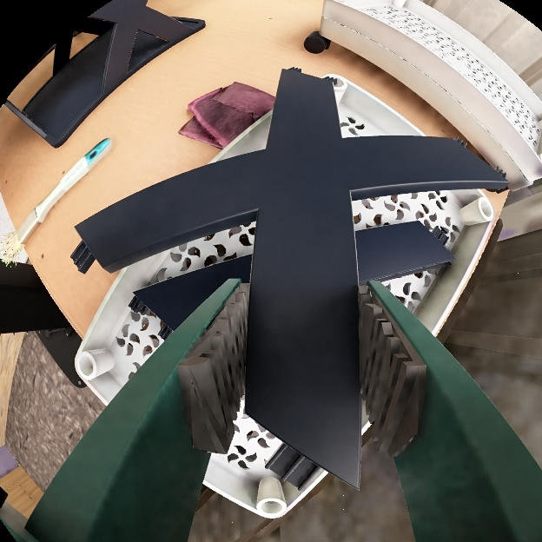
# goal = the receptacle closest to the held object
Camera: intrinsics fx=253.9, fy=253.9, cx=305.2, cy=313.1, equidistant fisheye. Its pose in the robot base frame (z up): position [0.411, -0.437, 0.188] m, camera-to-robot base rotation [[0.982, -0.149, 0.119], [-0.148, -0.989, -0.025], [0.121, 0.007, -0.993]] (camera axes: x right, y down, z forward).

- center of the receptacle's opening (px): [305, 268]
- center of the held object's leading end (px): [304, 179]
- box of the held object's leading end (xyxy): [70, 72, 505, 504]
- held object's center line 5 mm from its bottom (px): [304, 170]
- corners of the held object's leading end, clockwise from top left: [70, 248], [290, 72], [505, 182], [335, 504]
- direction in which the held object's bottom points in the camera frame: [-0.03, 0.24, 0.97]

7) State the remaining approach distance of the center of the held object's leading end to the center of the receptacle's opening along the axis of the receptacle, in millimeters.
Unclear from nearly end-on: roughly 33 to 47 mm. A look from the side would settle it.
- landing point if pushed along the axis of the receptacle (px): [295, 216]
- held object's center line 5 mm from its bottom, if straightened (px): [305, 173]

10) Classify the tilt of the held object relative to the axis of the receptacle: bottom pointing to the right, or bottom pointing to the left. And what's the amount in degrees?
right, 10 degrees

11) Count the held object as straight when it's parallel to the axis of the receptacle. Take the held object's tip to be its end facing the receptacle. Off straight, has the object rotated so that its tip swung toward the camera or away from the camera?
Toward the camera

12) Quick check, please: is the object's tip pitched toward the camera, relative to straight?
Yes

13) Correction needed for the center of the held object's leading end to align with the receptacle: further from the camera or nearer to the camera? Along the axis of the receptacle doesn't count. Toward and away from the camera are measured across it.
nearer

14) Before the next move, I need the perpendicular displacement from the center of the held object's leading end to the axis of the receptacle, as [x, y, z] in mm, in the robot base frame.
[1.2, -29.6, 0.0]

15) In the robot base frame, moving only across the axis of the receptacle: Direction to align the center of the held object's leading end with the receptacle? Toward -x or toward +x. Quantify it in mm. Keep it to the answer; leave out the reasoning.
+x, 1.2 mm

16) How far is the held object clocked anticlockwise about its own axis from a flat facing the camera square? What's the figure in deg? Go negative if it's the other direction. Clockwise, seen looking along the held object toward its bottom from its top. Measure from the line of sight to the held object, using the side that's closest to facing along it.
-36

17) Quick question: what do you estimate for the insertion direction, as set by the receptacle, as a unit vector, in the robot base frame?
[0.00, 0.00, -1.00]

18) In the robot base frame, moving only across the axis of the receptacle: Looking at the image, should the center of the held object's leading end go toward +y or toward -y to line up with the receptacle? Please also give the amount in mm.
-y, 29.6 mm

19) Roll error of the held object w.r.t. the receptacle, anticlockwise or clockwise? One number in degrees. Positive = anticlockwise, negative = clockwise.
0

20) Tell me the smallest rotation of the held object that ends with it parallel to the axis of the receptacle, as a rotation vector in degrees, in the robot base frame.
[15, 3, 0]
